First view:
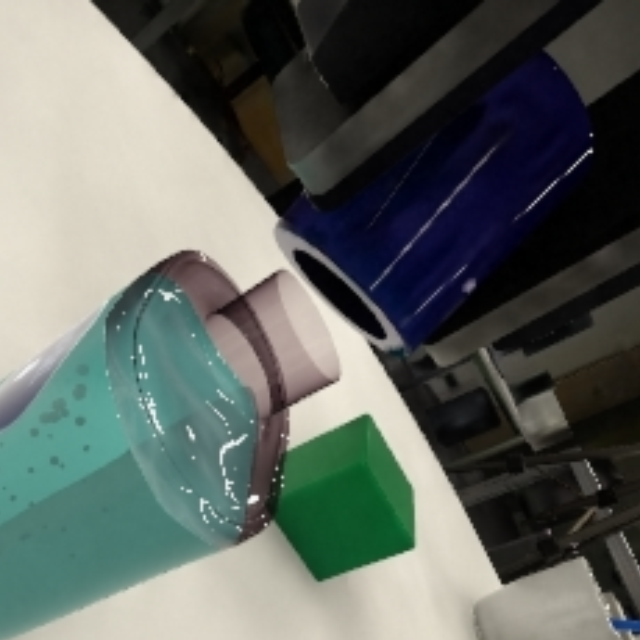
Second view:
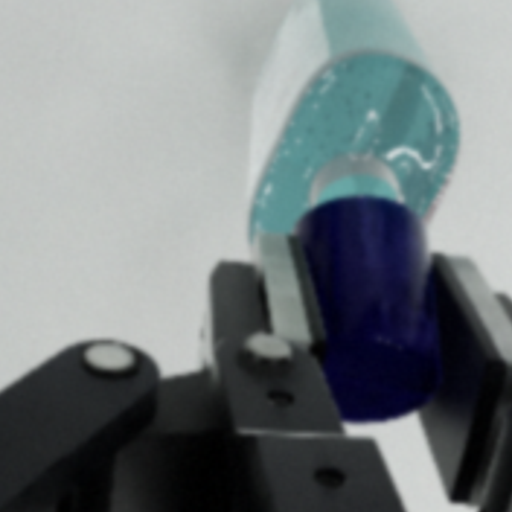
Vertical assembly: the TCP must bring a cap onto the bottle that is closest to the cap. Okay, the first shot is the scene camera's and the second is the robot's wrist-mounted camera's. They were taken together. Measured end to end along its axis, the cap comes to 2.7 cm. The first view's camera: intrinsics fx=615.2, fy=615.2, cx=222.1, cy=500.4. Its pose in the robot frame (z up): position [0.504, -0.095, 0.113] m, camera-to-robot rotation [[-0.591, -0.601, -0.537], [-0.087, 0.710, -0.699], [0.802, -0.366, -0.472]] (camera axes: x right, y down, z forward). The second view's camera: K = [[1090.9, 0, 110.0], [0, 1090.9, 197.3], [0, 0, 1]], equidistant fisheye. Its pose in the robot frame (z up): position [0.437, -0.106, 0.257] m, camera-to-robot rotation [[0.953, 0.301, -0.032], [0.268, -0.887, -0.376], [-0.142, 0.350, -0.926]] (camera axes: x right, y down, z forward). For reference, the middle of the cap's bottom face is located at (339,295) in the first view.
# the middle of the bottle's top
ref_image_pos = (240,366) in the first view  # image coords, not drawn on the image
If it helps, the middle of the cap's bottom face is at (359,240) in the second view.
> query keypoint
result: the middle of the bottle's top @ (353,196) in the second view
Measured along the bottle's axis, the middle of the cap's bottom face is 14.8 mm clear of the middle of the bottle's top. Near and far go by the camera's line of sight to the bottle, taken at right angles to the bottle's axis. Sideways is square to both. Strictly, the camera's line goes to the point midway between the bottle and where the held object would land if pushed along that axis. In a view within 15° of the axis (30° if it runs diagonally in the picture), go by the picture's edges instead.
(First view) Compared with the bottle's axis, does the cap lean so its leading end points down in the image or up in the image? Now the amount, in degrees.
18° down

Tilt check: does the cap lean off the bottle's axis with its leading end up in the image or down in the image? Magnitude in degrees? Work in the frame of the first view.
18° down

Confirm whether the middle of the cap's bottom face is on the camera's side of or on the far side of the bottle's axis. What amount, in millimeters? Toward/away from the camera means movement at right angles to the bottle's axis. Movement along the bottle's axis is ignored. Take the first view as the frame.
1.4 mm to the far side

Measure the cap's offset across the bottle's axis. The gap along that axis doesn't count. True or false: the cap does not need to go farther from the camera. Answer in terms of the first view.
True

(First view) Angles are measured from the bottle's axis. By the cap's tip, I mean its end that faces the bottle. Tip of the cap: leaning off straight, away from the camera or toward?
Toward

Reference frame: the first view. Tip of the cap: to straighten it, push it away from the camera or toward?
Away
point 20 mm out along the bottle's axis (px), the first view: (383,284)
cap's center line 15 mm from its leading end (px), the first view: (430,194)
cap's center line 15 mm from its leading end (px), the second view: (361,318)
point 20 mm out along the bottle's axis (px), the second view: (362,242)
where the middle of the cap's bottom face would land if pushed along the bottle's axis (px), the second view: (353,207)
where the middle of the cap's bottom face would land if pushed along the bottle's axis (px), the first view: (238,354)
